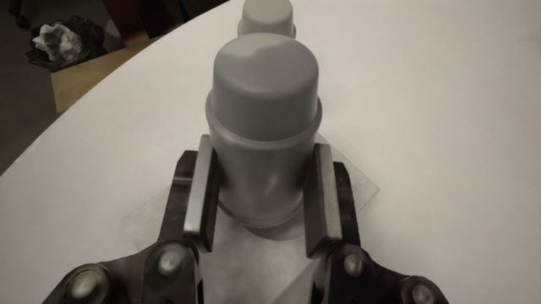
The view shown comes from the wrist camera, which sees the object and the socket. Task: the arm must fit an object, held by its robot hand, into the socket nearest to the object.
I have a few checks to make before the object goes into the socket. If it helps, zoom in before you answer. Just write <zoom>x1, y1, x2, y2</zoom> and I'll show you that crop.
<zoom>80, 0, 370, 290</zoom>
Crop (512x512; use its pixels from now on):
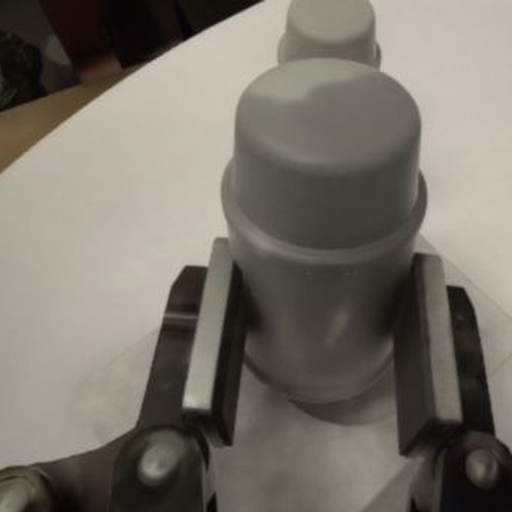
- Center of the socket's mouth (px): x=349, y=333
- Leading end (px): x=317, y=323
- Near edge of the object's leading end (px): x=301, y=403
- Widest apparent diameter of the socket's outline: 178 px
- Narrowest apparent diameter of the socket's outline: 169 px
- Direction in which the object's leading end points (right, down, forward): [-0.07, 0.59, 0.81]
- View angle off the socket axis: 18.6°
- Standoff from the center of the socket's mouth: 0.006 m
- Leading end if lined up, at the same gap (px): x=351, y=326
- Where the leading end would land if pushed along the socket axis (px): x=316, y=330

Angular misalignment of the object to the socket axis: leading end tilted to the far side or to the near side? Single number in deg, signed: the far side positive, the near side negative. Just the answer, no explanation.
-10.3

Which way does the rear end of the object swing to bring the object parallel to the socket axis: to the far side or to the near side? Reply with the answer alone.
Near side
